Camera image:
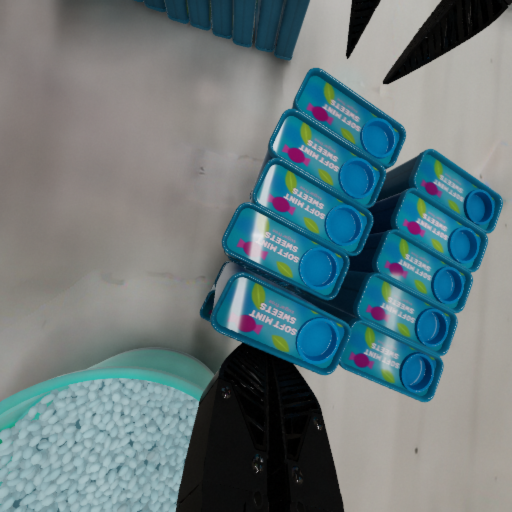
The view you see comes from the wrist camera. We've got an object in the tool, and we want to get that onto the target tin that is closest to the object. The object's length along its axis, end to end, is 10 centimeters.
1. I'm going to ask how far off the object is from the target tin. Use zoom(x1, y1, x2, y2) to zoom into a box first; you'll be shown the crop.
zoom(200, 220, 330, 350)
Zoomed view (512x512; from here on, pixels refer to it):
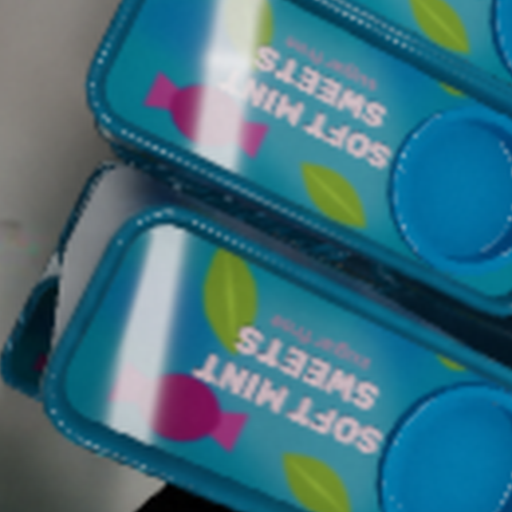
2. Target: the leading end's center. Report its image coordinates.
[215, 273]
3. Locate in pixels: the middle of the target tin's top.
[202, 268]
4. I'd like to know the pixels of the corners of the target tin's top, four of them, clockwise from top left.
[99, 152], [349, 271], [300, 380], [44, 264]
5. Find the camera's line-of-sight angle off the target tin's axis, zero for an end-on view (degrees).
12 deg
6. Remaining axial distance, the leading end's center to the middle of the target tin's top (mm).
Unclear from nearly end-on: roughly 0 to 16 mm. A look from the side would help.
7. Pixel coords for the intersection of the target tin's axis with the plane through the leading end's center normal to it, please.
[206, 274]
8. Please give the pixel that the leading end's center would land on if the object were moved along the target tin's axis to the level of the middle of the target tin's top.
[210, 268]
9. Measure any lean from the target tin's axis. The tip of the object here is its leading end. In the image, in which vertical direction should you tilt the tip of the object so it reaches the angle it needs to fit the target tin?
Down
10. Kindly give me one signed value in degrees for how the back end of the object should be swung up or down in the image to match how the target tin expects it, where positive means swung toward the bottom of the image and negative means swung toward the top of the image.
-3°
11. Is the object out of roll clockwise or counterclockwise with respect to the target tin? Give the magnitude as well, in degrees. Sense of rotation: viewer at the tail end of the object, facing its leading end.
clockwise, 1 deg
